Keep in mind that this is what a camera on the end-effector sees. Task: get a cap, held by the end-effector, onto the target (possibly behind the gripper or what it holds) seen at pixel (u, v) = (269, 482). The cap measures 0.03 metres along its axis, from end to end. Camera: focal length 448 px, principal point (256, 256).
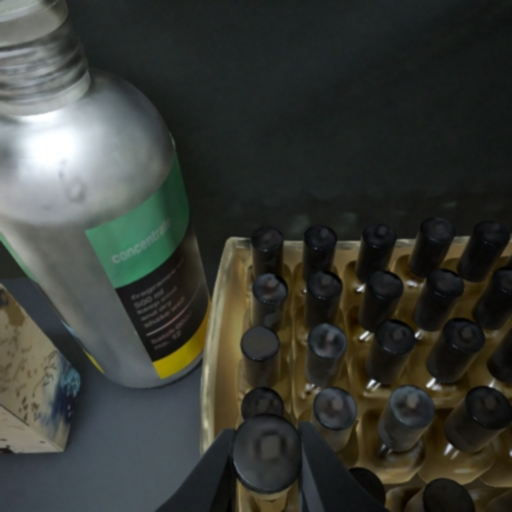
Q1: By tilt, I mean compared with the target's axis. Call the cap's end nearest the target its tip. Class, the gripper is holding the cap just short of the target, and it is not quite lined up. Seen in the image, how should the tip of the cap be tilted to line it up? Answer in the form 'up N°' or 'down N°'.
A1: down 8°
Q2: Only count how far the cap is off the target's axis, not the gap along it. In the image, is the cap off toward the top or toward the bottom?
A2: Bottom
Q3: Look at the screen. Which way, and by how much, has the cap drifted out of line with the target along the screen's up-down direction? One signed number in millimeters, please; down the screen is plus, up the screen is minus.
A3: +3.4 mm
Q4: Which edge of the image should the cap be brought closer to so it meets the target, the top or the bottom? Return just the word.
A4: top
